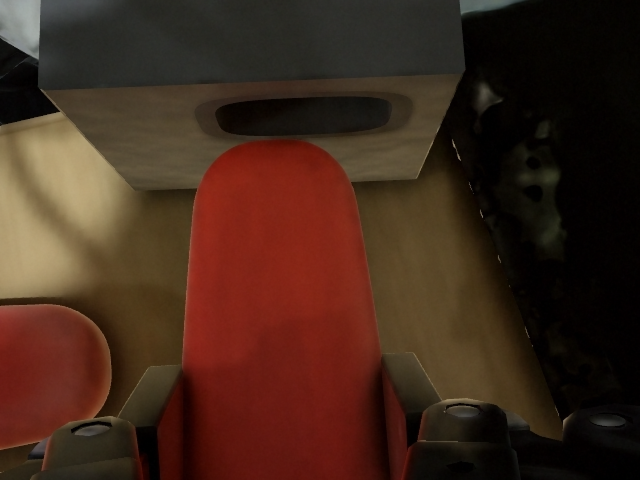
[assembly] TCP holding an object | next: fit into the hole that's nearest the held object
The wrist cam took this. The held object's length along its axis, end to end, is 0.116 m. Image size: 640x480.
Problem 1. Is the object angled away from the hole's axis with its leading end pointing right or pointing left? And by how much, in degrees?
left, 0.7°

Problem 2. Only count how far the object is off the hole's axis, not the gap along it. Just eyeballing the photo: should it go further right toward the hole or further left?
It should go further right.

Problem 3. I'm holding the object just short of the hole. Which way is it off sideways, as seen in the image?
Left.

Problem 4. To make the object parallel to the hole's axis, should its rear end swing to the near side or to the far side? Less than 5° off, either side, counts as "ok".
far side

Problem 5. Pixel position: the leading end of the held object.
[273, 148]

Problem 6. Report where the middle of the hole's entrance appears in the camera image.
[304, 117]

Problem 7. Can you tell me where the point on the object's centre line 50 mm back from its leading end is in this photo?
[283, 380]

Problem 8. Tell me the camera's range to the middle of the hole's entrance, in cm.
17.0 cm

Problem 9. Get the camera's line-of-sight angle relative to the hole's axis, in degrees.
69.4°

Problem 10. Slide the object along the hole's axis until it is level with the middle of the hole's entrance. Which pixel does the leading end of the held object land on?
[272, 118]

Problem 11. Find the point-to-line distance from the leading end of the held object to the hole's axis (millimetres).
7.0 mm
